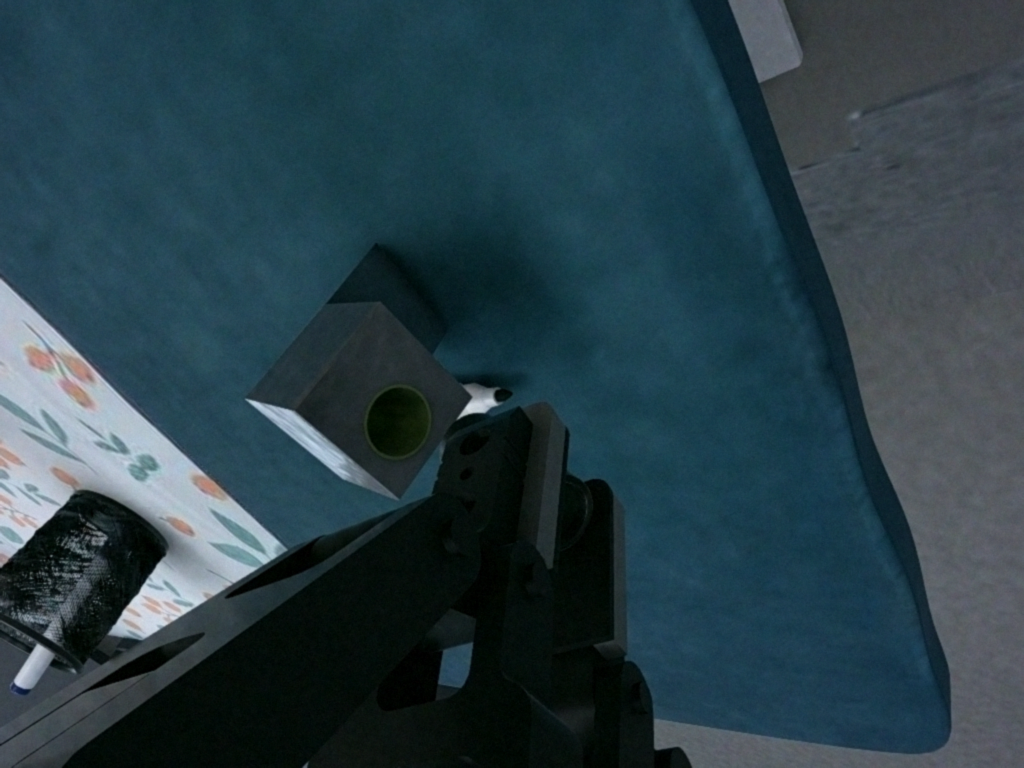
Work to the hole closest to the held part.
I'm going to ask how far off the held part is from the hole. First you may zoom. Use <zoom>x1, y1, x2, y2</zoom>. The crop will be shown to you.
<zoom>310, 310, 520, 520</zoom>
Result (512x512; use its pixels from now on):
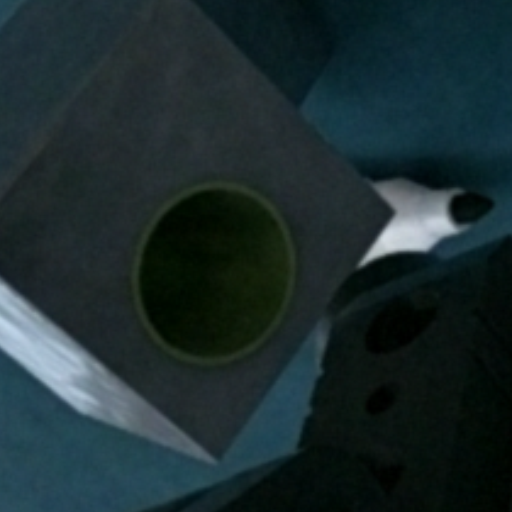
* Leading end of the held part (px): (398, 335)
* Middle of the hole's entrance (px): (216, 273)
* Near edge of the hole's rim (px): (141, 256)
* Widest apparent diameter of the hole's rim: 171 px
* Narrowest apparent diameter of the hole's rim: 148 px
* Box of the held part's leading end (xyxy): [314, 249, 479, 419]
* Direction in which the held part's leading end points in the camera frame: [-0.45, -0.25, 0.86]
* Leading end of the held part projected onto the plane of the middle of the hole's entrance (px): (213, 291)
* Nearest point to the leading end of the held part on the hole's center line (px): (401, 314)

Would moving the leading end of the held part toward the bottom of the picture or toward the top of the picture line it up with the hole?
Up

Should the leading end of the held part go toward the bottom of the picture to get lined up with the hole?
No

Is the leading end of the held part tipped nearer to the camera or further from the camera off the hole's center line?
Further

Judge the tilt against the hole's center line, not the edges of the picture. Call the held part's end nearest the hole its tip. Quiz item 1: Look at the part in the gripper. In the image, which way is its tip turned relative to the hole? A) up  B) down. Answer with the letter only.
A
